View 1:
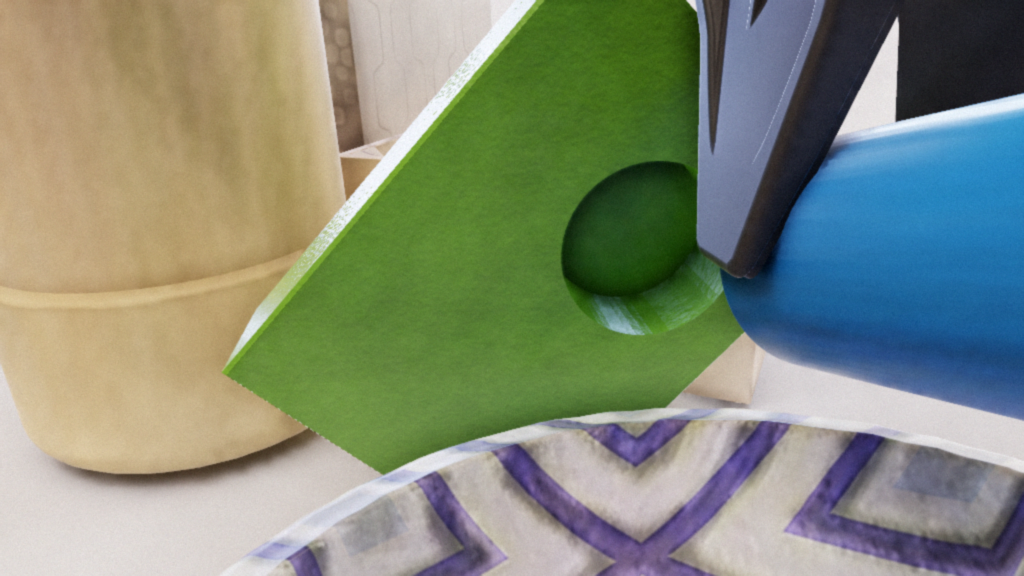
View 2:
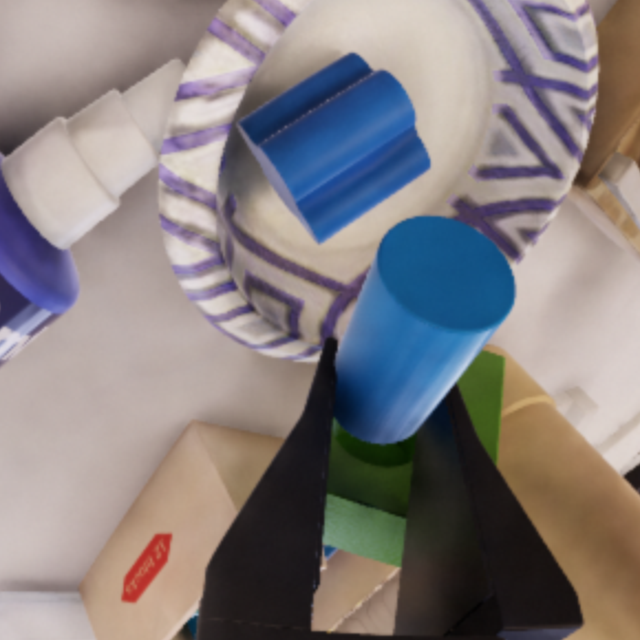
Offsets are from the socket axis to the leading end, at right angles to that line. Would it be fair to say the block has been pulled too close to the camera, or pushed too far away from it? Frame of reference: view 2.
pulled
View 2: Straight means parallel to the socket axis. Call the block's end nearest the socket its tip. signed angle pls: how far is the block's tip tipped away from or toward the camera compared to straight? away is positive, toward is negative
+19°
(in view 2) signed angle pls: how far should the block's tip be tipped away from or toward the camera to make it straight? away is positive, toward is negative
-19°
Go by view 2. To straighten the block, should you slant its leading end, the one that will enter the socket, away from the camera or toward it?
toward
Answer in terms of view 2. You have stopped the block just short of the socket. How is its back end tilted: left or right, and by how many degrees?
Right, 6°
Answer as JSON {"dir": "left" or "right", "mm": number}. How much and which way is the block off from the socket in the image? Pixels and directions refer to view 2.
{"dir": "left", "mm": 3.8}
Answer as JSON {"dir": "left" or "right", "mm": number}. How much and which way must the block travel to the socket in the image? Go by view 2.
{"dir": "right", "mm": 3.8}
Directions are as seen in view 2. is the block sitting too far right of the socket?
no
